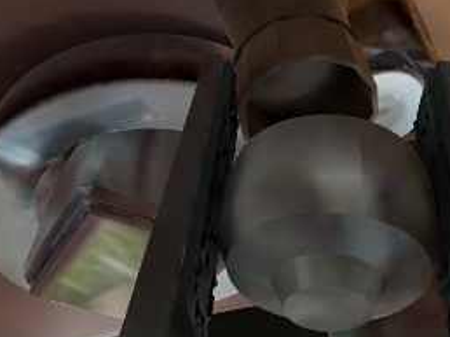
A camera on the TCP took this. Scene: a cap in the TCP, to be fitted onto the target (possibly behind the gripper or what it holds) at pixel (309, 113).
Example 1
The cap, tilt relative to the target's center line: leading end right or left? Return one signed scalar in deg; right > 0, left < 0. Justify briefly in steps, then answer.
Leading end at (327, 181)
20 mm back along its center line: (328, 274)
If it were straight, that would be at (349, 269)
The difference has a component of 21.7 px left
At about 5.51 px/mm, that's 21.7 / 5.51 = 3.9 mm
Its rear end leans asin(3.9 / 20) = 11° that way, so its leading end points right
Final answer: 11
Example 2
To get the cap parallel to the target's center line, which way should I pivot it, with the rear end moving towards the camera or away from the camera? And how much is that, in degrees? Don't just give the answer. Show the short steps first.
If it were straight, the cap would be seen about 51° from end-on
It's seen about 53° from end-on
Its rear end leans 53 - 51 = 2° away from the camera, so its leading end points towards the camera
Final answer: Towards, 2 degrees
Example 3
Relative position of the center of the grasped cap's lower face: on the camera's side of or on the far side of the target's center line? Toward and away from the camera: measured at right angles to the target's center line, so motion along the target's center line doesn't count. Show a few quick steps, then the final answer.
Leading end at (327, 181), target at (309, 113)
Gap along the axis ≈ 24.1 mm
Pushed straight on, it lands at (309, 104)
Its miss has a component of 8.4 px towards the camera
Scale that way ≈ 2.93 px/mm
Offset = 8.4 / 2.93 = 2.9 mm
Final answer: Camera's side
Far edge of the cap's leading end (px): (341, 236)
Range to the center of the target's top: 13.8 cm
